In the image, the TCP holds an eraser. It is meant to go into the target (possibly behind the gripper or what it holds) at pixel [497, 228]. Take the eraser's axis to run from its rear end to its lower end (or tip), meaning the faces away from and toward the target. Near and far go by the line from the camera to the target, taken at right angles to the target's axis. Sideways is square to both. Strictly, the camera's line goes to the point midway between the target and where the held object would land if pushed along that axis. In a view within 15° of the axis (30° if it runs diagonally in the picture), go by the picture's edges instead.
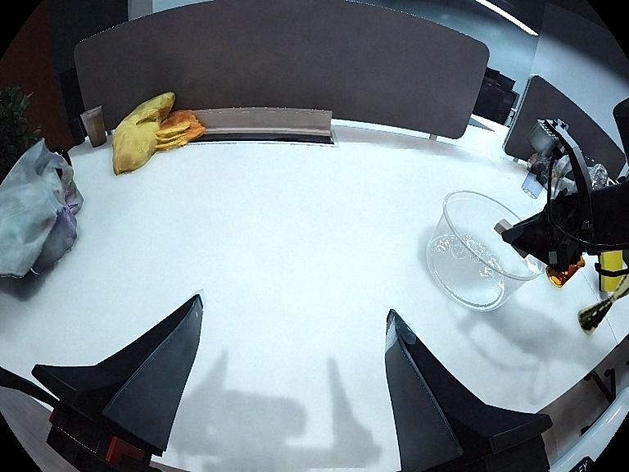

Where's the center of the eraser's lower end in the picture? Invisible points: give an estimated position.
[511, 240]
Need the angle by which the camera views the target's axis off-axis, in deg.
64 degrees
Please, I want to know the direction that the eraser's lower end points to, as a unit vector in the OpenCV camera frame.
[-0.02, 0.70, 0.72]
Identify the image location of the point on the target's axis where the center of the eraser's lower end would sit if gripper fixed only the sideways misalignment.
[499, 226]
